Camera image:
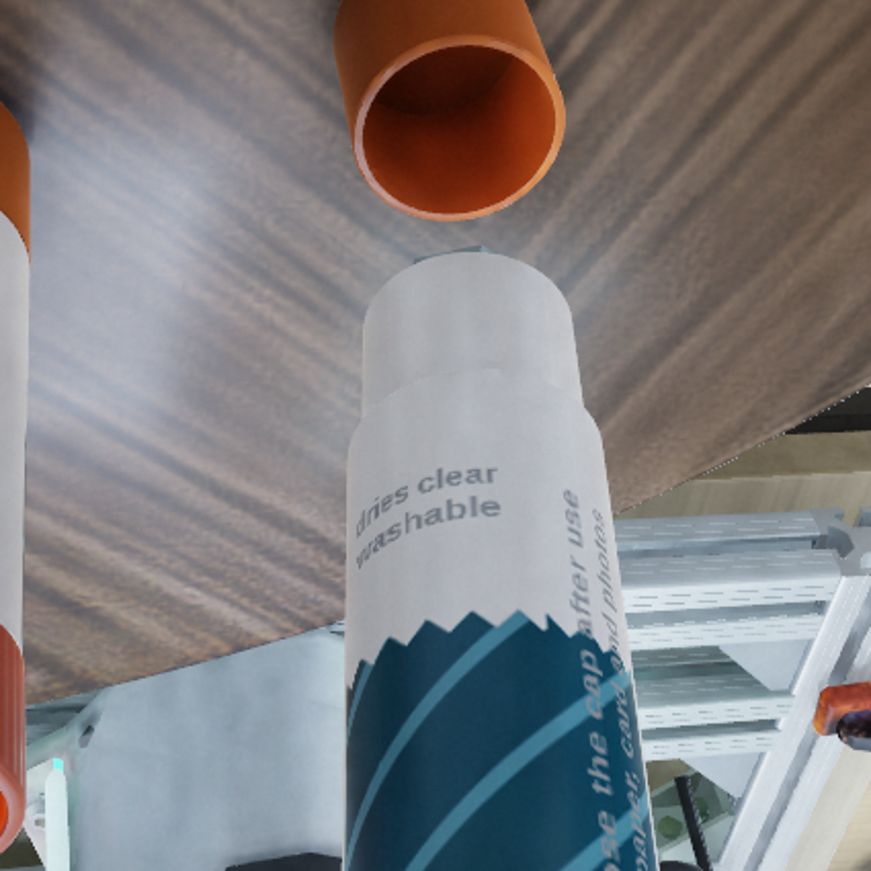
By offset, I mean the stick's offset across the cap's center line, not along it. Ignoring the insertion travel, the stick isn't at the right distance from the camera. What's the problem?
It's too far from the camera.

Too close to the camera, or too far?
Too far.

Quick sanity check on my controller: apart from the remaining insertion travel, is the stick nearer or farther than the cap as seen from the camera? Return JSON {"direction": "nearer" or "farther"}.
{"direction": "farther"}

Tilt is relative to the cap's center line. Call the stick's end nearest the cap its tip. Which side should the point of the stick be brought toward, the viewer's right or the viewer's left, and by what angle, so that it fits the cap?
The viewer's left, 8°

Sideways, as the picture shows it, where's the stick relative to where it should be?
Too far left

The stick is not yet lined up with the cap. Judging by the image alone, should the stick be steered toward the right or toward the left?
Toward the right

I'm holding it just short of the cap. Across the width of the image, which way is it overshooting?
To the left.
